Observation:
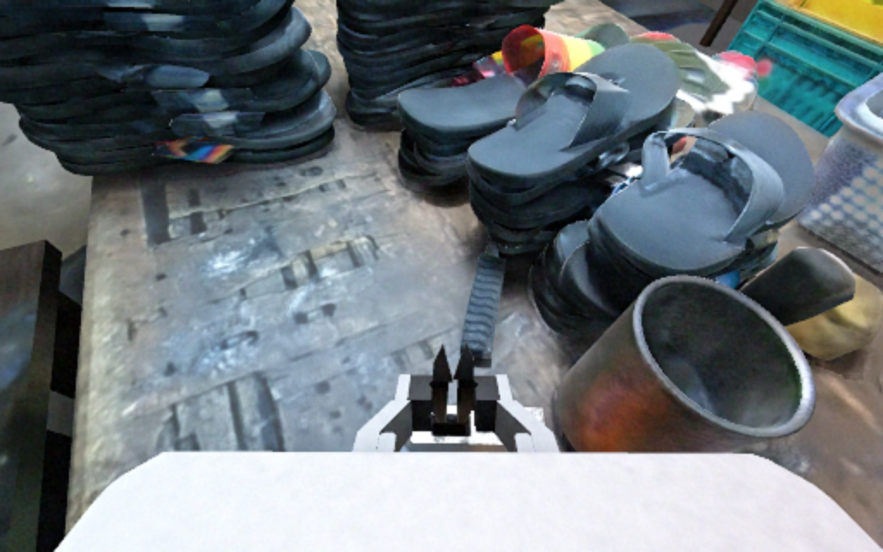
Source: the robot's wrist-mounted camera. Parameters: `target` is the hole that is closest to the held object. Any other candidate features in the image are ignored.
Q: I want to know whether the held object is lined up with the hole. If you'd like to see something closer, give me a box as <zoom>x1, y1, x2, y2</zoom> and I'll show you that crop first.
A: <zoom>370, 320, 550, 500</zoom>
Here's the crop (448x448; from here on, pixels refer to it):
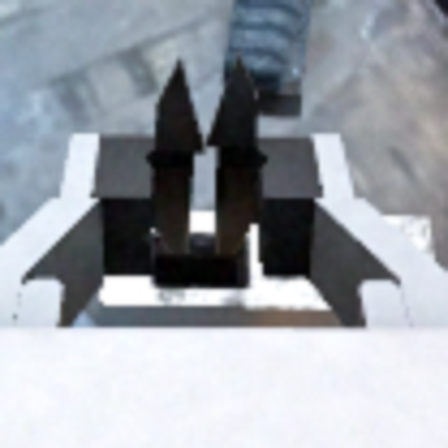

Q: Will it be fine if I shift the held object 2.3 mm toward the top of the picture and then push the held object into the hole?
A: No. That move goes the wrong way. Tilt the held object's back end 5° right, pivoting on its leading end. Move the held object 2.3 mm toward the bottom of the picture. Then slide it straight in.
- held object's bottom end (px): (201,247)
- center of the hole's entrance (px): (200,260)
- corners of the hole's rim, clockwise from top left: (153,232), (247,234), (249,288), (153,286)
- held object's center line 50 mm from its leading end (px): (203,181)
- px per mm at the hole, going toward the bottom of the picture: 4.4
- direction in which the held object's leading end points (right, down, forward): [0.01, 0.58, 0.82]
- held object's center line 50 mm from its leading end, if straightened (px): (225,180)
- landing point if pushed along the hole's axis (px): (199,250)
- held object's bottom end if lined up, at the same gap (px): (202,257)
